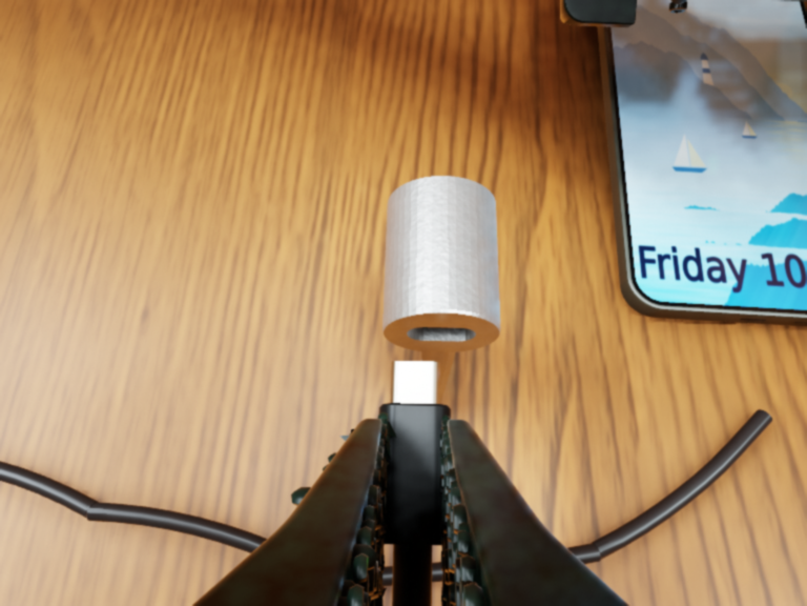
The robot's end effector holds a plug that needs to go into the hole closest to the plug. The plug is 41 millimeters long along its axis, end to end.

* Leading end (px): (415, 362)
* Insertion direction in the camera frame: [0.02, -0.92, 0.39]
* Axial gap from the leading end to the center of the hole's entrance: 7.8 mm
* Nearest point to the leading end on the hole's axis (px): (441, 374)

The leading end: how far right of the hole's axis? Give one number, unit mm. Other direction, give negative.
-4.5

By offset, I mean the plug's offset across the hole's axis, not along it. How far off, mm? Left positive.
4.5 mm

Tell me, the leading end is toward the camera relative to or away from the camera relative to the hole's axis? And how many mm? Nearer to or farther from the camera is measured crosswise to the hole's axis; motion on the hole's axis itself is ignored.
Toward, 7.3 mm

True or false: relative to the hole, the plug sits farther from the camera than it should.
False

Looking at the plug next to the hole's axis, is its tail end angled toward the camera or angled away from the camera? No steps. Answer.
Away

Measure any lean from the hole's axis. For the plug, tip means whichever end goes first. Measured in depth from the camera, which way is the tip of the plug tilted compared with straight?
Toward the camera

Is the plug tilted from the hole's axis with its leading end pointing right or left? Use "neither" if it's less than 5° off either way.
neither
